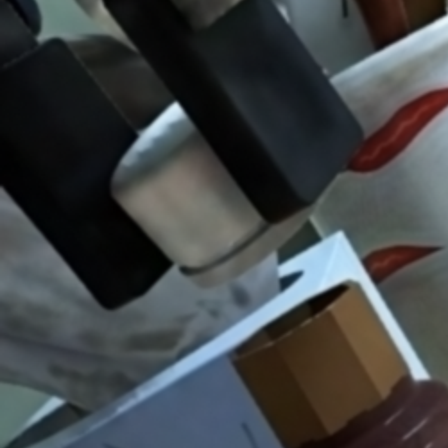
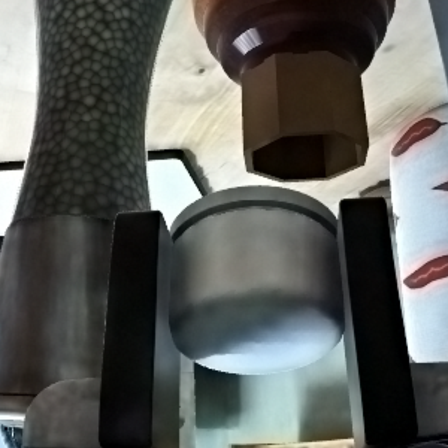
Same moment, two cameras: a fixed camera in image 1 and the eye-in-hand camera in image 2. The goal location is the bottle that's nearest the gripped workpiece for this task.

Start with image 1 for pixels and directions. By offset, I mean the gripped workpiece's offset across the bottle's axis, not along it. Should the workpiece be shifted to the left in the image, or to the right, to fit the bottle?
It should be shifted to the left.
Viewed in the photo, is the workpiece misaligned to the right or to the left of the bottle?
Right
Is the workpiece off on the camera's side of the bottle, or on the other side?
the camera's side
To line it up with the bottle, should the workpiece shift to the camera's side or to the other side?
the other side
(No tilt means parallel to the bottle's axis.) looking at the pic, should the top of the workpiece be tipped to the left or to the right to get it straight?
right
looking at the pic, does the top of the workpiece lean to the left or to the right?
left
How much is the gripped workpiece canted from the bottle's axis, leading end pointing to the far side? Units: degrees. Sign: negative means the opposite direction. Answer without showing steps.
14.9
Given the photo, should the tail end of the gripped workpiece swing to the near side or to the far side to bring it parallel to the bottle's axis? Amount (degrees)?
14.9 degrees to the far side
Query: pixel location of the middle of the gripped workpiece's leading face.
[268, 213]
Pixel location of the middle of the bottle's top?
[292, 319]
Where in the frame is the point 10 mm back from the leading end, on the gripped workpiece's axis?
[222, 167]
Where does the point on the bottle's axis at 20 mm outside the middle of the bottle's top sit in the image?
[226, 210]
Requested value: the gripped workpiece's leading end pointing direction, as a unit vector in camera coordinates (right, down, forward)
[0.61, 0.70, 0.39]
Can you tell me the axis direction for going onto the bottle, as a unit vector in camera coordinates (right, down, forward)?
[0.49, 0.86, 0.11]
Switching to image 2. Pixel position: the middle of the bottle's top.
[306, 158]
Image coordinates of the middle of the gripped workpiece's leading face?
[255, 241]
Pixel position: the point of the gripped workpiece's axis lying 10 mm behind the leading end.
[256, 290]
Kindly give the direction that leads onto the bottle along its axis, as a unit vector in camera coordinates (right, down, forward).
[-0.04, -0.87, 0.49]
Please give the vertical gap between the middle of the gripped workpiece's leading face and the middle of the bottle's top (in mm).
17
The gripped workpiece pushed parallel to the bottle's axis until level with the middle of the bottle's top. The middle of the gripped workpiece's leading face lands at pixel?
[251, 153]
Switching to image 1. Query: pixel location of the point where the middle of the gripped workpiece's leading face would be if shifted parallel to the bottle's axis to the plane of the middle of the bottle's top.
[325, 309]
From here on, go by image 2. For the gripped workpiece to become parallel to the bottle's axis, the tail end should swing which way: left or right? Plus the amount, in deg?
0.5 degrees left
